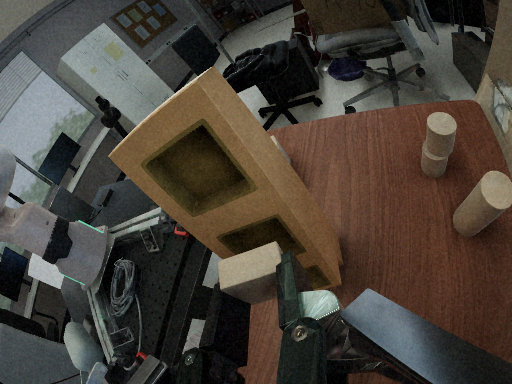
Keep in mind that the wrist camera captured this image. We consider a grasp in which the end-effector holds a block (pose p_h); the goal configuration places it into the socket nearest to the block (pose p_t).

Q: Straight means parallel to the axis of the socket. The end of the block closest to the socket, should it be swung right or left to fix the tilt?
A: It should be swung right.
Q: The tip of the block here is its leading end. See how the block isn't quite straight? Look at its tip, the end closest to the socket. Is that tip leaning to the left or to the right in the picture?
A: Left
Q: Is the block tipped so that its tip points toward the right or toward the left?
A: Its tip points toward the left.
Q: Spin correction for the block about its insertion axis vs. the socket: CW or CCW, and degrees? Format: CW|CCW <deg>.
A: CCW 10
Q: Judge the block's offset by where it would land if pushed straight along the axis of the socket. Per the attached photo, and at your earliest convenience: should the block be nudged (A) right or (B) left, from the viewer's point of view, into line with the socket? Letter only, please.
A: A
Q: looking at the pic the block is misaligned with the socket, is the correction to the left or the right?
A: to the right
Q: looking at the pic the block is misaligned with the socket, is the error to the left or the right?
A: to the left
